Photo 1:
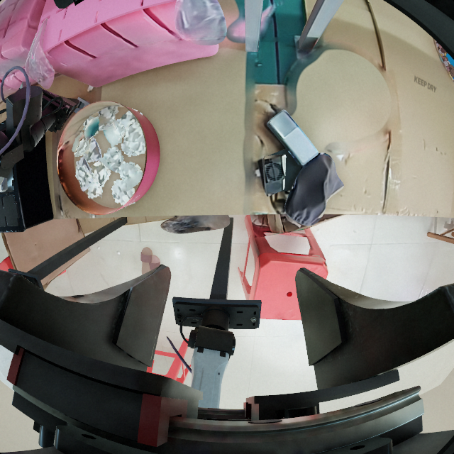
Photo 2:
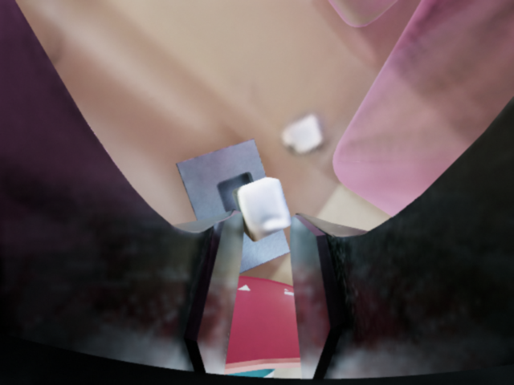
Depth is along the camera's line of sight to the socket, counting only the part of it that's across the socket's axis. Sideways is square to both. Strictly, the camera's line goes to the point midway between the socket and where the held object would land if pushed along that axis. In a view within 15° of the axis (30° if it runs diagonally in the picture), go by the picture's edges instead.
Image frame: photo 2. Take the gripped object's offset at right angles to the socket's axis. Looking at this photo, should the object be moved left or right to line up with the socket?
It should be moved left.

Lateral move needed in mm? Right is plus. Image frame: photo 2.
-3.4 mm

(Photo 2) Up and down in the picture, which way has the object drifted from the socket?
Down

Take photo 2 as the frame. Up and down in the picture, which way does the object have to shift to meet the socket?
Up
